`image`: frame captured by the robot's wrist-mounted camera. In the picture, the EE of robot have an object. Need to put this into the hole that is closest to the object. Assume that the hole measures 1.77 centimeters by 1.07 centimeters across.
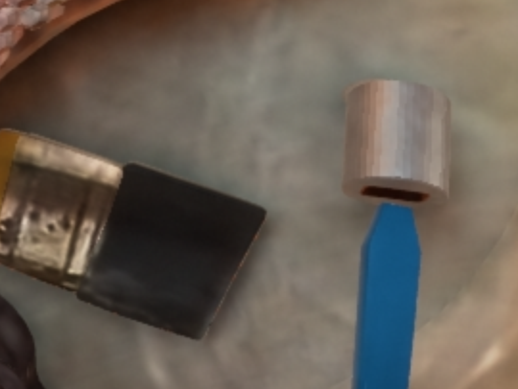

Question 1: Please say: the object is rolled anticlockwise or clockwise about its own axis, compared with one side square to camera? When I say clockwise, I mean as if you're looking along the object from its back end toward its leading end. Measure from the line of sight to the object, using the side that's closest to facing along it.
Clockwise
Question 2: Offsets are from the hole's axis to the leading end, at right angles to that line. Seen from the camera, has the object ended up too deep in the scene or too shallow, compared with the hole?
Too shallow
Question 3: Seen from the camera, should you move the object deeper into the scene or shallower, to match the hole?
Deeper
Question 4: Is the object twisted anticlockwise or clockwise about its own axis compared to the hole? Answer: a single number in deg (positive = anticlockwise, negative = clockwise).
-8
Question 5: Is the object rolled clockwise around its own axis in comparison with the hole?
Yes
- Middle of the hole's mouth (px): (394,194)
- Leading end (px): (394,206)
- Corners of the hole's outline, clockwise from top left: (366,185), (429,194), (420,202), (361,195)
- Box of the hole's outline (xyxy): [361, 185, 429, 202]
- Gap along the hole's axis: 0.46 cm
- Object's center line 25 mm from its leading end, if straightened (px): (388,292)
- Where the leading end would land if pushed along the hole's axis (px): (394,190)
